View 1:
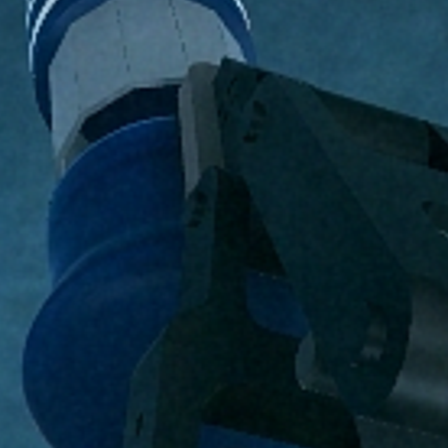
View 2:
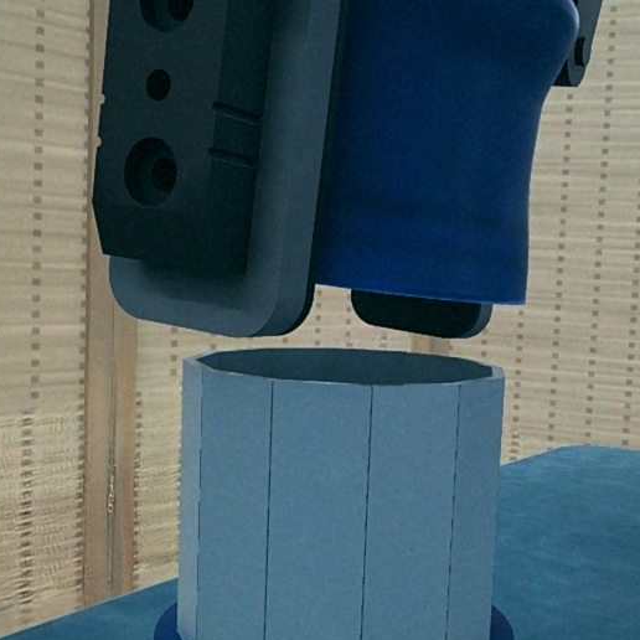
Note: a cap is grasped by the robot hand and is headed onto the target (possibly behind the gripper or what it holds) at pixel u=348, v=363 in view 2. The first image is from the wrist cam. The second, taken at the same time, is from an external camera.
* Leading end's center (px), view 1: (181, 231)
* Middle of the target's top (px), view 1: (166, 174)
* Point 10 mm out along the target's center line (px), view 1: (173, 207)
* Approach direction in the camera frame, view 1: [-0.10, -0.47, 0.88]
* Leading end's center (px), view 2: (348, 278)
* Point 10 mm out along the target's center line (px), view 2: (351, 284)
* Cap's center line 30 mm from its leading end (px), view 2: (377, 44)
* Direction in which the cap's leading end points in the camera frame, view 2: [-0.13, 0.98, 0.12]
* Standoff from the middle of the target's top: 11 mm
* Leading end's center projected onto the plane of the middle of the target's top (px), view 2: (344, 358)
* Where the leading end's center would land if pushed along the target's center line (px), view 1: (174, 195)
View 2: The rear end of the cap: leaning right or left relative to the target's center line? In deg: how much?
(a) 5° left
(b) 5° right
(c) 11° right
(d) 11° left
b
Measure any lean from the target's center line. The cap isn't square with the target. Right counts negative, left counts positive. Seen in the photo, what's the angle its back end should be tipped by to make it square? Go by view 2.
5°
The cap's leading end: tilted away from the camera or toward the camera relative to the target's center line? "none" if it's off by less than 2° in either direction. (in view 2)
none
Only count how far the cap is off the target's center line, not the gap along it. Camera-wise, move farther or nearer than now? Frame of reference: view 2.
Nearer
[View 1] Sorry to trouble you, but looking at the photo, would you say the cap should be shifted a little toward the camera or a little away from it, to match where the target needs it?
toward
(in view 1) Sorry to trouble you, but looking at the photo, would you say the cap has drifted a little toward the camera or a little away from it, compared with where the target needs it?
away
